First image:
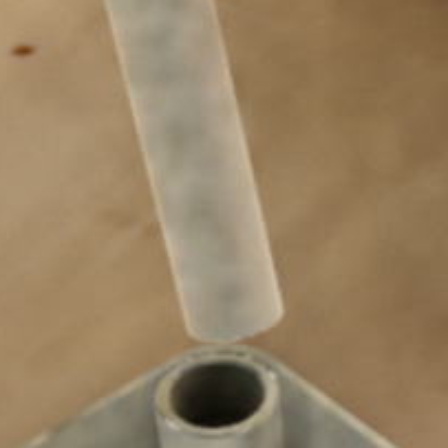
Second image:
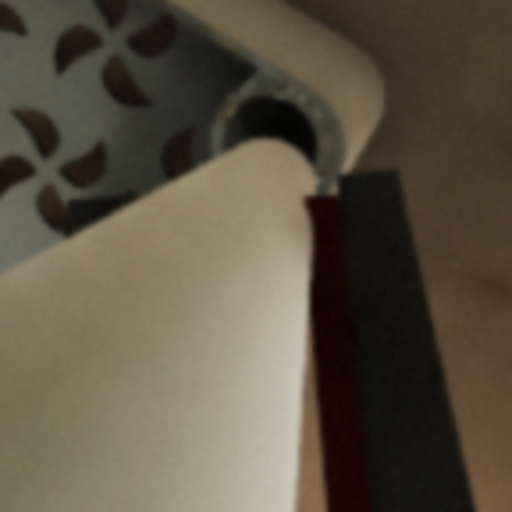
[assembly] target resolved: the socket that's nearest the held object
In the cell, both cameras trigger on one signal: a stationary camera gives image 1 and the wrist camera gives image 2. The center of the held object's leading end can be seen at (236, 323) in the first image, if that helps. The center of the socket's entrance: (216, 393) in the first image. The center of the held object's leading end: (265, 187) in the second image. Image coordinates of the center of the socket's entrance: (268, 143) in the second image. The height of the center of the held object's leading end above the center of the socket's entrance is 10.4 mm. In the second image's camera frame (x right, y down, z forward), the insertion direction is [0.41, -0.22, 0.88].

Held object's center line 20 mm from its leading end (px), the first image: (200, 173)
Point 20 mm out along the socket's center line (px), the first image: (203, 272)
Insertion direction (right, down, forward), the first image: [0.12, 0.76, 0.64]
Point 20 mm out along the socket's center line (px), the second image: (221, 188)
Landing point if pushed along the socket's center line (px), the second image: (288, 163)
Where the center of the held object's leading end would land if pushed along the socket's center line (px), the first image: (241, 383)
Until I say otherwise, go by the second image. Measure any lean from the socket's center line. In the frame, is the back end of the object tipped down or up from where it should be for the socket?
up
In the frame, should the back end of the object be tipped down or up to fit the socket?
down
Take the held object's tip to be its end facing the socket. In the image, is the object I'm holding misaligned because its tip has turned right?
No
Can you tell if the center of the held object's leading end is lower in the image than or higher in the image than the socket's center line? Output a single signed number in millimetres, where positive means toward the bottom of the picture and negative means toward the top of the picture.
2
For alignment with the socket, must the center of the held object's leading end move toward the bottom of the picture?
No
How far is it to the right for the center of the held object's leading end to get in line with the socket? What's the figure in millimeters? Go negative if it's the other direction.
-3
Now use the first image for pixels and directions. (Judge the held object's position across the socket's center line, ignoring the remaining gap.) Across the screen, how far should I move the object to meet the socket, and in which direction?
3 mm to the left
